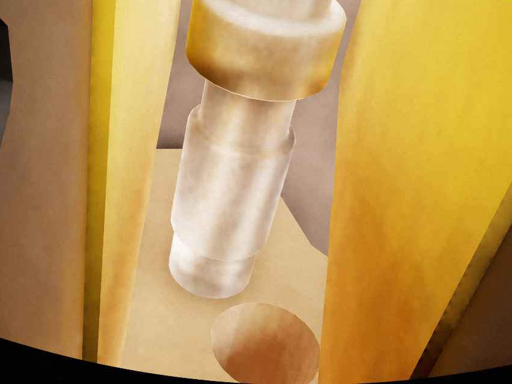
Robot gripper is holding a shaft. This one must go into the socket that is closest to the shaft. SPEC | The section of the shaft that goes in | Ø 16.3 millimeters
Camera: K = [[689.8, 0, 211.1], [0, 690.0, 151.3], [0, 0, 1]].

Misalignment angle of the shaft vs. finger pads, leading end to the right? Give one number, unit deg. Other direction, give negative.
-1.6
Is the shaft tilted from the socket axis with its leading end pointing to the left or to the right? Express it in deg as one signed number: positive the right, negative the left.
-0.5
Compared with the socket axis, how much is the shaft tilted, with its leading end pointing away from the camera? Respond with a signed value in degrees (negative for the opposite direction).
1.8
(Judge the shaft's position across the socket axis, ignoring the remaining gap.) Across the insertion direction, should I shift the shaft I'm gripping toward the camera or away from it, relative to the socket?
I should shift it toward the camera.
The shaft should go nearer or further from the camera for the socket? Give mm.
Nearer, 5.0 mm.
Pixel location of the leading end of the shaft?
[209, 269]
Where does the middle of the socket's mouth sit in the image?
[266, 344]
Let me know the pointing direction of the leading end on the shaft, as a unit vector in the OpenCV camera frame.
[-0.17, 0.80, 0.57]
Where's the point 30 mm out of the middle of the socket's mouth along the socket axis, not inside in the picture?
[309, 206]
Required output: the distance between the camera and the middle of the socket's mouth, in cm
12.1 cm
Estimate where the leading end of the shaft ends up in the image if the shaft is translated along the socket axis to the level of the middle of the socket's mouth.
[201, 303]
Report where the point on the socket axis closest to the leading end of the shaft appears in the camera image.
[276, 311]
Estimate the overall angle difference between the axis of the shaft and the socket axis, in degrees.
1.9
